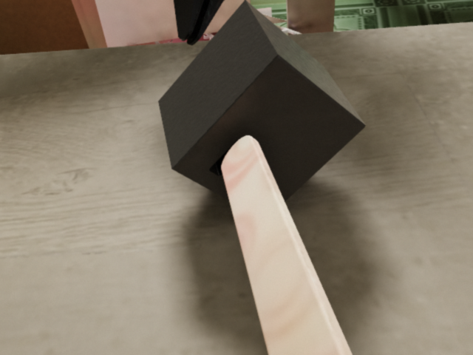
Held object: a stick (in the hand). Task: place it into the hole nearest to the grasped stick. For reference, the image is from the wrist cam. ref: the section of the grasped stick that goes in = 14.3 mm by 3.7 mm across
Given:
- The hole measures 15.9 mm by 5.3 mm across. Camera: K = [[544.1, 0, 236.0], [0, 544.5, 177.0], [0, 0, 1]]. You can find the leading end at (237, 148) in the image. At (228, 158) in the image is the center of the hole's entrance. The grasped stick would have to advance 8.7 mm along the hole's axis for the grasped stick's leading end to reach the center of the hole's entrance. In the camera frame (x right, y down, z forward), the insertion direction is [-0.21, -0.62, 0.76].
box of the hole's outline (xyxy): [208, 138, 249, 176]
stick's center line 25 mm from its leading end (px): (248, 183)
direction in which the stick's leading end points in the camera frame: [-0.13, -0.44, 0.89]
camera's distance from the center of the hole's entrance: 18.8 cm
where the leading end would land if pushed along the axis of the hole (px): (231, 133)
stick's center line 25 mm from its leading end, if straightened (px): (255, 198)
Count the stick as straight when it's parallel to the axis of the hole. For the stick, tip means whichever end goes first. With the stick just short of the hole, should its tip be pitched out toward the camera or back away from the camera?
Out toward the camera
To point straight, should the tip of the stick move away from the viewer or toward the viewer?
toward
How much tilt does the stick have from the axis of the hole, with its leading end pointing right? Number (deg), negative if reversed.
0.9
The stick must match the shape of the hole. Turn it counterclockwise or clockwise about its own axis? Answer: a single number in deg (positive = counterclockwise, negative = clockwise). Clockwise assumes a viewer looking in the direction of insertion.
1.9
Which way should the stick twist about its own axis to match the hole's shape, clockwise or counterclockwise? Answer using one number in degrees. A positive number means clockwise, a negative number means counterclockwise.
-1.9
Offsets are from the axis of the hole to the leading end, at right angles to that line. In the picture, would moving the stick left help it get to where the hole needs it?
Yes
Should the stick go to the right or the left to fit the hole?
It should go to the left.
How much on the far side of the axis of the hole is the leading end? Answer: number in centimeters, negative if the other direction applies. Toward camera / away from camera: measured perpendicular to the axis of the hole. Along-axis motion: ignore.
-1.0
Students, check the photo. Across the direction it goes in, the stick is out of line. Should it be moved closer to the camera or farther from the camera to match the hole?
Farther
